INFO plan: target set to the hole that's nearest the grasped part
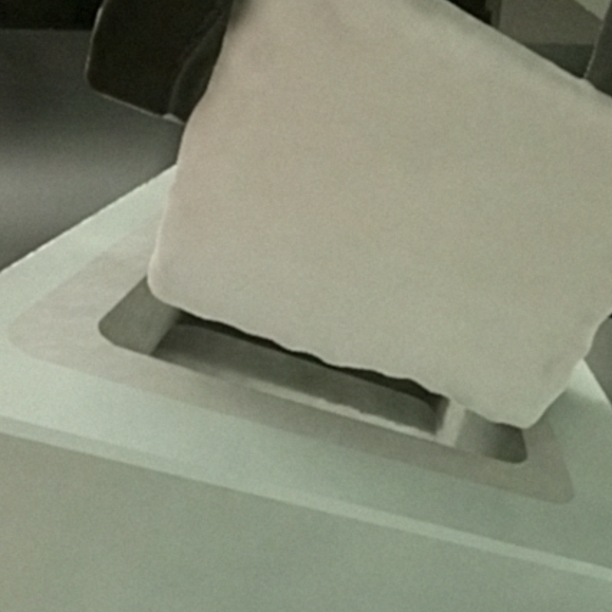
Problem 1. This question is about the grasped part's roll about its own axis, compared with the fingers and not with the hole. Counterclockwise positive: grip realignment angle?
+7°

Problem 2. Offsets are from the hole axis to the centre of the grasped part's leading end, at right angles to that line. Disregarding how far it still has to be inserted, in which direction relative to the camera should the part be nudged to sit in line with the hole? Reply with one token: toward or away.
away

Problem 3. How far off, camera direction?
1.7 mm too close to the camera.

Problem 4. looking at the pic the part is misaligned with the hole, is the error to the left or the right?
to the right

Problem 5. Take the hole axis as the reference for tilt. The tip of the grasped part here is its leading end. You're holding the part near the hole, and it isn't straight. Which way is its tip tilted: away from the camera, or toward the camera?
away
